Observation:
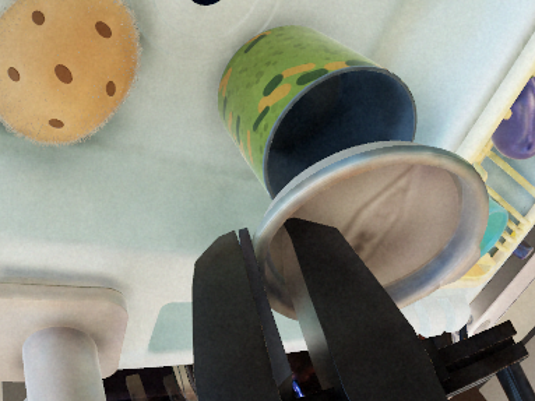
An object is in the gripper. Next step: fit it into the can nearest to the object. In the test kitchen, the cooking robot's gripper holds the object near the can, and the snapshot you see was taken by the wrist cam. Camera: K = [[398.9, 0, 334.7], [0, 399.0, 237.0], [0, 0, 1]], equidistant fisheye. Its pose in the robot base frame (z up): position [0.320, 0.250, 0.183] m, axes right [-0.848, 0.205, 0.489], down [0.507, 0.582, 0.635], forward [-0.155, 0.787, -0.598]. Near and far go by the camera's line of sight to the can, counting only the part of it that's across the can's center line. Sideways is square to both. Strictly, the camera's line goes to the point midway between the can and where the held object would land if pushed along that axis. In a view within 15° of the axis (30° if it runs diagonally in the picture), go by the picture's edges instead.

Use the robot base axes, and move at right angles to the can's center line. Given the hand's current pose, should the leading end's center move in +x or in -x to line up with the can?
-x
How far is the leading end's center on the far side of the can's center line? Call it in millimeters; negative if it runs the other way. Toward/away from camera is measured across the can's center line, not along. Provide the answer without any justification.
-12
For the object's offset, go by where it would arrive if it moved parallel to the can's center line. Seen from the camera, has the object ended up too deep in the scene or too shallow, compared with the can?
Too shallow
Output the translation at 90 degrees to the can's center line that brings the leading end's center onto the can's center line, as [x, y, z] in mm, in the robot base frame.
[-15.7, 7.0, 0.0]
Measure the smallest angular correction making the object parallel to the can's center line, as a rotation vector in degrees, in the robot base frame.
[-1, -14, 0]
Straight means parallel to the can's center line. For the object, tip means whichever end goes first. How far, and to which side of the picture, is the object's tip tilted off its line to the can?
12° to the right
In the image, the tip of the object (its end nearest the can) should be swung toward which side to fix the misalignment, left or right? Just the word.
left
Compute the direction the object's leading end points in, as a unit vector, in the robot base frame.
[-0.24, 0.02, -0.97]
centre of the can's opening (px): [347, 150]
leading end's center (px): [368, 231]
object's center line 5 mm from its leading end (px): [374, 244]
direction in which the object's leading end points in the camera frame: [-0.27, -0.72, 0.63]
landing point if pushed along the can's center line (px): [303, 156]
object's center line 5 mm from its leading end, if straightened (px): [378, 243]
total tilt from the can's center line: 14 degrees
